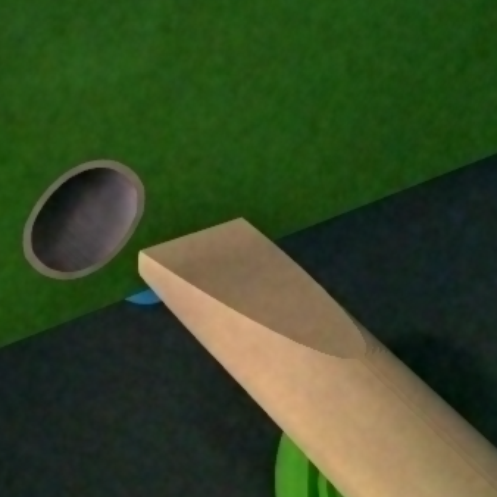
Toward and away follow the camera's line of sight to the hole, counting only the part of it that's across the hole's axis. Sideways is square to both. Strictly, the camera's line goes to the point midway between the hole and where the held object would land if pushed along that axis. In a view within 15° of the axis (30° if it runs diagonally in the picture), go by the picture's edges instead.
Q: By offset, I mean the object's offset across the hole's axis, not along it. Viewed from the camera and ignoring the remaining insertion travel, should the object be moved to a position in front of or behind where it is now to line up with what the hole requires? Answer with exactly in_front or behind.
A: in_front
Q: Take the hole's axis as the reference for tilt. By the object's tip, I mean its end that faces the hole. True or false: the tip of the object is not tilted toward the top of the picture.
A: False
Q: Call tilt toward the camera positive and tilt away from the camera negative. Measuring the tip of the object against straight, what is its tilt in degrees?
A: -4°
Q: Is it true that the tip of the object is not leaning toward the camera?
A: Yes
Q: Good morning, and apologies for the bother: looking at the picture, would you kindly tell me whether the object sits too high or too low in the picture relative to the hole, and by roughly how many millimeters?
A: Too high, by 5 mm
